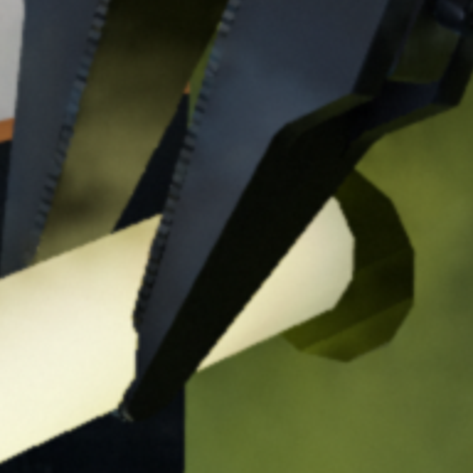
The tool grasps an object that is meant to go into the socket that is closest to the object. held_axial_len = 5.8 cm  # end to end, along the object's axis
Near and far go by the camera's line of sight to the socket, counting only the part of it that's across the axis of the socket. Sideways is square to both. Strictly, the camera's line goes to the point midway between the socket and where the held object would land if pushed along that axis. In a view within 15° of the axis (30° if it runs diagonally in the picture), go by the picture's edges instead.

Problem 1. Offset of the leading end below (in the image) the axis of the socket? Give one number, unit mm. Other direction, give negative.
-3
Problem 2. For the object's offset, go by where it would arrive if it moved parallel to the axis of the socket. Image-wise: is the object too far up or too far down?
Too far up
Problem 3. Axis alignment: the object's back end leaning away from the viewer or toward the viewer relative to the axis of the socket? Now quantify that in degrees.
0°
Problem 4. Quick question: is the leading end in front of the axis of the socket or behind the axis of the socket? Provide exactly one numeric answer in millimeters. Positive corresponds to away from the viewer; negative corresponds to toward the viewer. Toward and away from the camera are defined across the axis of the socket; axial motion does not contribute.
-2
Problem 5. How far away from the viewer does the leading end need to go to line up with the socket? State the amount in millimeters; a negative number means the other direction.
2
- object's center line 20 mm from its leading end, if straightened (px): (162, 301)
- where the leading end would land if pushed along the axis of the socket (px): (329, 225)
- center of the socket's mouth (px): (325, 259)
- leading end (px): (288, 244)
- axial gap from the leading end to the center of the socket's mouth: 7 mm
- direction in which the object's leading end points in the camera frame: [0.60, -0.22, 0.77]
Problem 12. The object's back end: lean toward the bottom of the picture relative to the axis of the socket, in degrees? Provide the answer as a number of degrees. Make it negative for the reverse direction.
-1
